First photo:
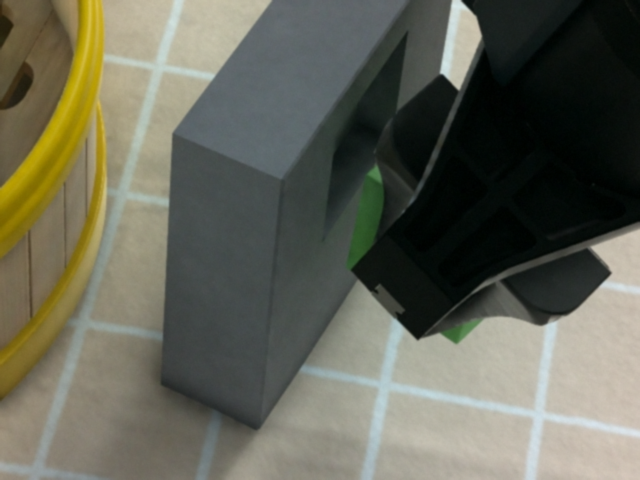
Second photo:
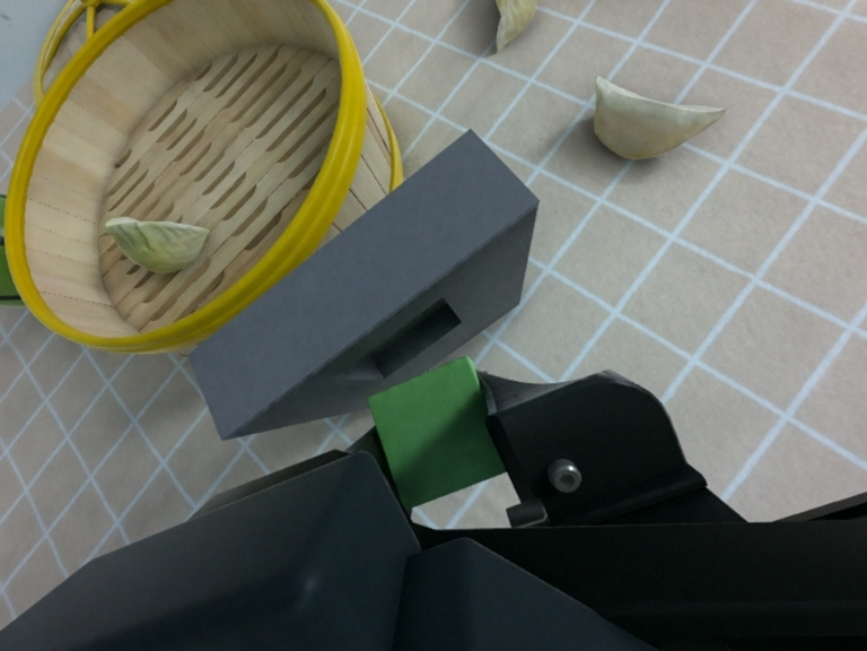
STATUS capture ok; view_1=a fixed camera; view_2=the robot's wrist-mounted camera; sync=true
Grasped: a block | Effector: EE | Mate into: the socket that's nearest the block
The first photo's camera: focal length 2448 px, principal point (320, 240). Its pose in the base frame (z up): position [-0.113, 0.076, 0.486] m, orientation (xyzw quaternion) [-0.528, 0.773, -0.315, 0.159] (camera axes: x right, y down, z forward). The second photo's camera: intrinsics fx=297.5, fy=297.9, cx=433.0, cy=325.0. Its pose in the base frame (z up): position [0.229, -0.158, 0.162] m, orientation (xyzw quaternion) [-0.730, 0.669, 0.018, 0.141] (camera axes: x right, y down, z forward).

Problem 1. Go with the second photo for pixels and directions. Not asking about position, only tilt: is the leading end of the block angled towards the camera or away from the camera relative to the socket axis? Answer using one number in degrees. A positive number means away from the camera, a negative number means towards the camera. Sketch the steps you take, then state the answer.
If it were straight, the block would be seen about 81° from end-on
It's seen about 86° from end-on
Its back end leans 86 - 81 = 5° away from the camera, so its leading end points towards the camera
Answer: -5
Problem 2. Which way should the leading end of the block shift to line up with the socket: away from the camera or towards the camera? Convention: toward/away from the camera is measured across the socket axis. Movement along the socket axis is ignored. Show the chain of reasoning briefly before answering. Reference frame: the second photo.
The second photo: leading end at (425, 376), socket at (407, 346)
The first photo: leading end at (397, 183), socket at (364, 136)
Let g be the gap along the axis, d the offset away from the second photo's camera, and s the offset to the right in the second photo
s ≈ -0.3 mm
In the second photo it looks 12.7 mm out along the axis: 0.96 g + 0.26 d = 12.7
In the first photo it looks 7.4 mm across the axis (down is positive): 0.8 d - 0.6 s = 7.4
Solving: g = 10.8 mm, d = 9.0 mm
Answer: towards
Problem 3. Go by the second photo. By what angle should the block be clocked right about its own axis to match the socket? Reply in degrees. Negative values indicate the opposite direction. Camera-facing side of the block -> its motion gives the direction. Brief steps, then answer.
Across its leading end, its midline runs from (383, 394) to (470, 357)
Matched to the socket, that would run from (383, 394) to (469, 357)
So it's rolled about 2° right
Answer: -2
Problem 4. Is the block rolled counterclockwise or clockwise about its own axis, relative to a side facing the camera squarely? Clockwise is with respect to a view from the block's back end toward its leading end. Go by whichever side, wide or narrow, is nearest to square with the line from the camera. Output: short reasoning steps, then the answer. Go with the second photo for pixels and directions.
Across its leading end, its midline runs from (383, 394) to (470, 357)
Square to the camera, that would run from (380, 394) to (469, 358)
So it's rolled about 11° counterclockwise
Answer: counterclockwise
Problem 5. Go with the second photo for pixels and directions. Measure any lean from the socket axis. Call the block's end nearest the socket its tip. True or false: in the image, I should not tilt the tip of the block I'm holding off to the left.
False
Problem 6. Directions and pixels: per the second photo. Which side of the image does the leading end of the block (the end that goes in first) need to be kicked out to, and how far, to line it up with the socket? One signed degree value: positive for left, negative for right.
12°
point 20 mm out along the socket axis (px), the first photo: (440, 168)
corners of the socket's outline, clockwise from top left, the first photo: (408, 28), (392, 137), (321, 243), (335, 135)
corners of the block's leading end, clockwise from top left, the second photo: (364, 398), (466, 354), (472, 360), (396, 392)
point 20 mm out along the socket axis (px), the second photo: (439, 396)
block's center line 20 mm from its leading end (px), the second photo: (447, 431)
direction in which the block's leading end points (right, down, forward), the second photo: [-0.37, -0.90, 0.22]
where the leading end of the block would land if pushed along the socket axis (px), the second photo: (410, 352)
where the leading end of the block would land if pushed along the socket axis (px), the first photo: (357, 166)
